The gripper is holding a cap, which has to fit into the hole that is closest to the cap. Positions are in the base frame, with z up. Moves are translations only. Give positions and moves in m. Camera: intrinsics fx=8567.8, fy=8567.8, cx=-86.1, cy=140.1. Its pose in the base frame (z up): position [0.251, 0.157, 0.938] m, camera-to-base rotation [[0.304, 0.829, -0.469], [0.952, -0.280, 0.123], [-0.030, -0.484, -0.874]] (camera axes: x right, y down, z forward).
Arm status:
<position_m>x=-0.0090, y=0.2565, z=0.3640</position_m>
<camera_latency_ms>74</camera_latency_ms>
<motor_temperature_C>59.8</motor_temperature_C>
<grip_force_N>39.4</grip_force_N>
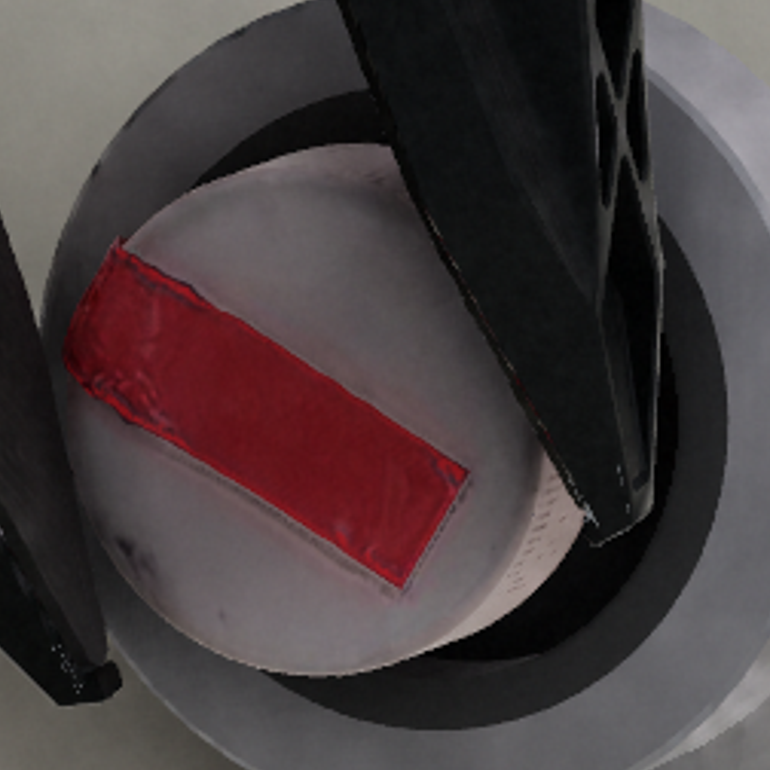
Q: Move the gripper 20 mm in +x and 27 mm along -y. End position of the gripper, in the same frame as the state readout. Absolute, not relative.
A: x=0.0110, y=0.2295, z=0.3640
